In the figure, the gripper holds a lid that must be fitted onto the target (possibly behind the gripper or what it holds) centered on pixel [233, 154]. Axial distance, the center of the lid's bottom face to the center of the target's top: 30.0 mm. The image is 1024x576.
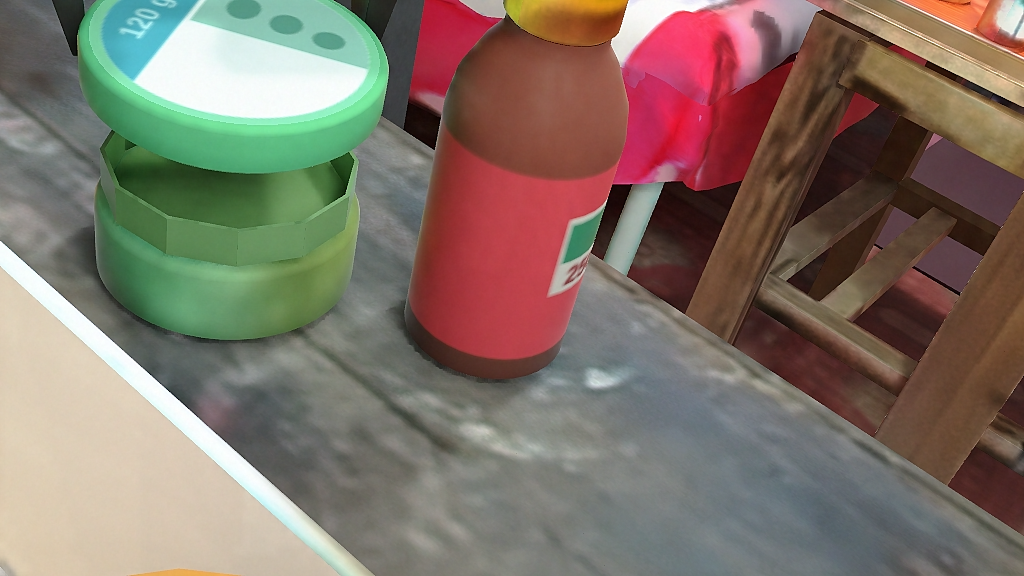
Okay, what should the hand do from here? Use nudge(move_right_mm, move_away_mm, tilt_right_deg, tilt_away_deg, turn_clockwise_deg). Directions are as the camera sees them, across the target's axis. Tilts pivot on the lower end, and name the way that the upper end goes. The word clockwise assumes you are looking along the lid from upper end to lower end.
nudge(0.4, 8.2, -1, 3, 0)

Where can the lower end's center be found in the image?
(236, 87)

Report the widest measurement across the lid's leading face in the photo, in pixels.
301 px

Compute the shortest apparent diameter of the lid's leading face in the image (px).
162 px

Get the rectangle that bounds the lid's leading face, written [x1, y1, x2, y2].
[80, 11, 379, 177]

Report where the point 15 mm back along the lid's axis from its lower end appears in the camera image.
(239, 44)

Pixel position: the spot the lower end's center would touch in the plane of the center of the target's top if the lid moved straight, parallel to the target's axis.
(231, 169)

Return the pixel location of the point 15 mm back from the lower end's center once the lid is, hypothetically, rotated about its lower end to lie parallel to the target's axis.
(238, 42)
